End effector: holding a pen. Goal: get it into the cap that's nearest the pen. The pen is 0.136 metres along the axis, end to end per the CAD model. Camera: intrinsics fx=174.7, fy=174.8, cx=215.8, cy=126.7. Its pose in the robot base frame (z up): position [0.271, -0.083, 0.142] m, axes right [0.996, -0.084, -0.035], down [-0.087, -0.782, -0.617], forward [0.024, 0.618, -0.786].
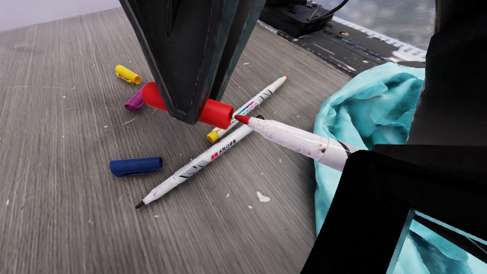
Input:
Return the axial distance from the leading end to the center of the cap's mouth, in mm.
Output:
1.4 mm
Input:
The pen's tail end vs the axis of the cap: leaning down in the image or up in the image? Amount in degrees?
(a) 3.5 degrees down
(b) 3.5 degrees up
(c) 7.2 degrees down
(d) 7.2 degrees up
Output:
a
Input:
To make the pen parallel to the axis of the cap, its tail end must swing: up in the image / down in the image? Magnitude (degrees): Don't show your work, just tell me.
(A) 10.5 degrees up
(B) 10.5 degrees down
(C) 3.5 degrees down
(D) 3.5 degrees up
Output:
D
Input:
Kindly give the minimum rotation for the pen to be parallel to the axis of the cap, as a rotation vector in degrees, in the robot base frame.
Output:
[2, 3, 8]
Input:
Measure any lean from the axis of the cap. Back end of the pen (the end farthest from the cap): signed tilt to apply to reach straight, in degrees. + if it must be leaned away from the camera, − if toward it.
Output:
7.9°
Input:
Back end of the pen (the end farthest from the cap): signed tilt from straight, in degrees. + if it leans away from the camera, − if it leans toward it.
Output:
-7.9°
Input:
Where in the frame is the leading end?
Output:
(234, 116)
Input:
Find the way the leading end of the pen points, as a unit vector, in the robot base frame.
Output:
[-0.81, 0.58, -0.03]
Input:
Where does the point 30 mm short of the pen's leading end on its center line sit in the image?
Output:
(305, 143)
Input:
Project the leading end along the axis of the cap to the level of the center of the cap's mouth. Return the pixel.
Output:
(231, 115)
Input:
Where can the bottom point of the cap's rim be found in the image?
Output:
(226, 128)
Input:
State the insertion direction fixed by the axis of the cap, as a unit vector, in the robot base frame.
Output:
[-0.88, 0.47, 0.03]
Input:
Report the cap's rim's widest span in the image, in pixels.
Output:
21 px
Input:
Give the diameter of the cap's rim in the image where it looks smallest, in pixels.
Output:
4 px
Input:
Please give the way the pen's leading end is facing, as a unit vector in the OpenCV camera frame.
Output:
[-0.86, -0.36, 0.37]
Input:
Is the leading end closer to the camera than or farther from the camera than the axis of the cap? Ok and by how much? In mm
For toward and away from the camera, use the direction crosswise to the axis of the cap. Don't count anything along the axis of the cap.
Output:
Unclear from this view: somewhere between 6.0 mm closer and 4.0 mm farther. I'd look again from closer, or from another side.
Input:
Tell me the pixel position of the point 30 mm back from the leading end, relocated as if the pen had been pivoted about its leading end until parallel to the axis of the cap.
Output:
(305, 138)
